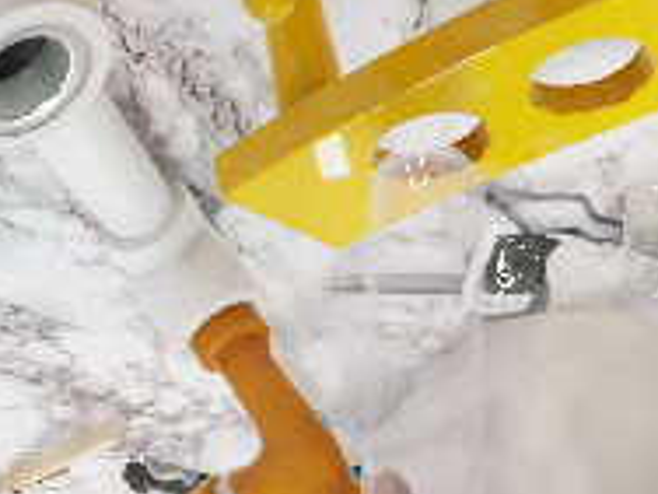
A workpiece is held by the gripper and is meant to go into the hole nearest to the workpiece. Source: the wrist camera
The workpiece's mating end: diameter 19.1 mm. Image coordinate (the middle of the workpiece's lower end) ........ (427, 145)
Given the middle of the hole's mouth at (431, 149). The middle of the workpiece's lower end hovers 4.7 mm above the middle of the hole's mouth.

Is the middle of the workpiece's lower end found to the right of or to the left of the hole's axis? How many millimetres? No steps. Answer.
1 mm left

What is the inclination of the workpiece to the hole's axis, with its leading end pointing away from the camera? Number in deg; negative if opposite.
-12

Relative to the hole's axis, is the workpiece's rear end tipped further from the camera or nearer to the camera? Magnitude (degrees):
12 deg further

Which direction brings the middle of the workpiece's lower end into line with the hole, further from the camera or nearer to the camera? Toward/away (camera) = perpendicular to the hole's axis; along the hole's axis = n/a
Further

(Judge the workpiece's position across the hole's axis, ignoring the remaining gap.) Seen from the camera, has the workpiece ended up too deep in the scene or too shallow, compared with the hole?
Too shallow

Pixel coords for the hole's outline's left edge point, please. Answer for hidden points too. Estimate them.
(372, 165)

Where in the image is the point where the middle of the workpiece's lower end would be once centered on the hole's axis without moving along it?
(437, 170)

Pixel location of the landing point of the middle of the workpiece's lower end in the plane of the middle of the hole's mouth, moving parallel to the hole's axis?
(421, 124)
